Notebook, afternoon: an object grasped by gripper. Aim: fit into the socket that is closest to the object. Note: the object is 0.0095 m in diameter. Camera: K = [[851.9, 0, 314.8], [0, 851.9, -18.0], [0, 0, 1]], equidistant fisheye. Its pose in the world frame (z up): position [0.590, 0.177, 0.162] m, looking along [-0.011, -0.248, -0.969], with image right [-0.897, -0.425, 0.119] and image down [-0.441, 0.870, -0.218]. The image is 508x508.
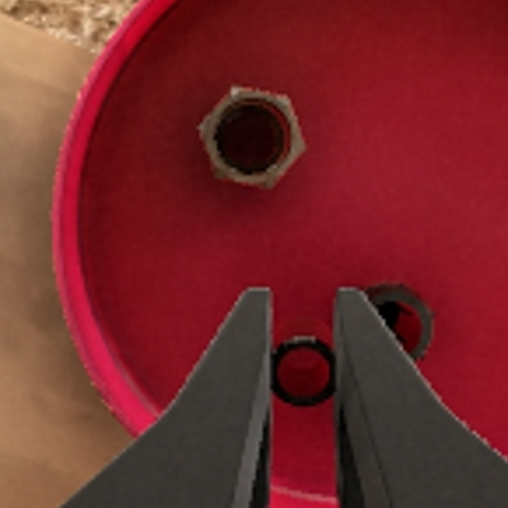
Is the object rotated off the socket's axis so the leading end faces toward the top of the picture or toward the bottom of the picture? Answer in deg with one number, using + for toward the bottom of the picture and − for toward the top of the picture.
-1
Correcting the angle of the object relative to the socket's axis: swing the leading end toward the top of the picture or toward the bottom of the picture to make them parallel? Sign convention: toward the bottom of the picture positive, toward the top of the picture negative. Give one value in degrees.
1
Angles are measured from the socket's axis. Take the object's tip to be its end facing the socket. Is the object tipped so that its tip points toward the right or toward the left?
Its tip points toward the right.
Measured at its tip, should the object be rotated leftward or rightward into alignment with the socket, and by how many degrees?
Leftward, 6°
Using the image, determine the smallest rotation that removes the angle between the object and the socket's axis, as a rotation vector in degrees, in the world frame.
[3, -4, 0]
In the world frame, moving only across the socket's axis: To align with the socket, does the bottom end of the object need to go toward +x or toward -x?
-x
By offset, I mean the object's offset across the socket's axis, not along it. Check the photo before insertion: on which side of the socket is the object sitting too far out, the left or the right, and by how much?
The left, 17.3 mm
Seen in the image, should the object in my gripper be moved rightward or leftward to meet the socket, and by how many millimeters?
Rightward, 17.3 mm
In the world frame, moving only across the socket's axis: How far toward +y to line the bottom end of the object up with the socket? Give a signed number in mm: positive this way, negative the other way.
-5.8
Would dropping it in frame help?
Yes
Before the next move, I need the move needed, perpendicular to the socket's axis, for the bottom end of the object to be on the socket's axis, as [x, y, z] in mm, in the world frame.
[-16.4, -5.8, 0.0]
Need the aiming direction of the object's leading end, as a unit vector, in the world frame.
[-0.08, -0.06, -1.00]
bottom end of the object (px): [302, 347]
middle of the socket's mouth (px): [392, 330]
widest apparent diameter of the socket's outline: 61 px
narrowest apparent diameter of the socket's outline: 57 px
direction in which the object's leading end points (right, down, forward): [-0.02, 0.20, 0.98]
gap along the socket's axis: 19.5 mm
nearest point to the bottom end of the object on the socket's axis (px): [420, 353]
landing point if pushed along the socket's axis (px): [290, 323]
